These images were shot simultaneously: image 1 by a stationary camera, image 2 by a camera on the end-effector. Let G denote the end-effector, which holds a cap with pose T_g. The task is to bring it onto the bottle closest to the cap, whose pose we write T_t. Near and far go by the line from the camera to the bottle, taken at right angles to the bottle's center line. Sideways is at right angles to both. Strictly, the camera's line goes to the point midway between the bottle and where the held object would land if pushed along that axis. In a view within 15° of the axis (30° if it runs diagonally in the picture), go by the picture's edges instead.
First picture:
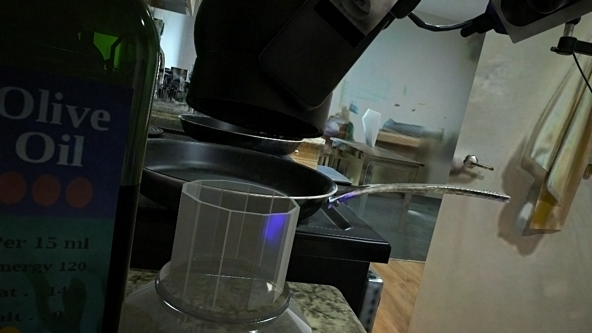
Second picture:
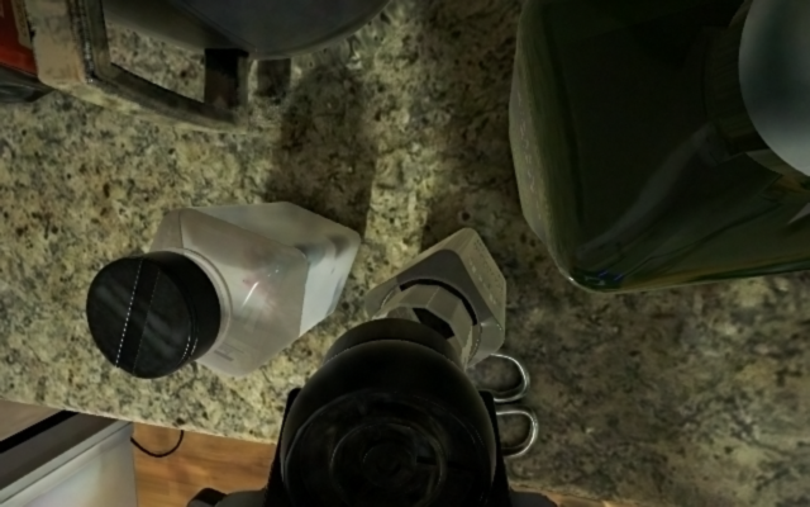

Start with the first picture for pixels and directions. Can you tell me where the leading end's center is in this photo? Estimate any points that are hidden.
(255, 120)

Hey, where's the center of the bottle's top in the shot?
(241, 195)

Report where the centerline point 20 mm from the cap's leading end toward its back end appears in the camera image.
(268, 63)

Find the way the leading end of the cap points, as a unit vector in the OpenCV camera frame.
[-0.21, 0.97, -0.09]

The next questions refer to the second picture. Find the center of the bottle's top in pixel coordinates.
(411, 355)

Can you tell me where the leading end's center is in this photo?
(392, 387)

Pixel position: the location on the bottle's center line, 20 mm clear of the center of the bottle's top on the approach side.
(398, 378)

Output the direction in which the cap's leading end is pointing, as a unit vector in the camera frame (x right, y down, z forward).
[0.00, -0.23, 0.97]

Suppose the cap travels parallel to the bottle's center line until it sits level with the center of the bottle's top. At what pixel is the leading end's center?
(410, 355)

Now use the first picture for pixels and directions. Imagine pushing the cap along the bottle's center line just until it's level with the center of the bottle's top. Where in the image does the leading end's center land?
(241, 195)

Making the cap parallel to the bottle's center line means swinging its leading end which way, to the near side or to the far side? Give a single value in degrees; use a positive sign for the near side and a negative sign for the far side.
-14

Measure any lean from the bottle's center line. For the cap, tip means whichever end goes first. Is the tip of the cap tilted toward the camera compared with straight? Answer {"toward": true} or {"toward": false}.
{"toward": true}

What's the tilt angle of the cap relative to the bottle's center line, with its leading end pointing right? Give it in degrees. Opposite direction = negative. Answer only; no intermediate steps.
-3

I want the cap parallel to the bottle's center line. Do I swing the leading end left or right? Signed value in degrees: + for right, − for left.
3

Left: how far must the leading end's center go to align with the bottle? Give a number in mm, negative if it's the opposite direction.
0
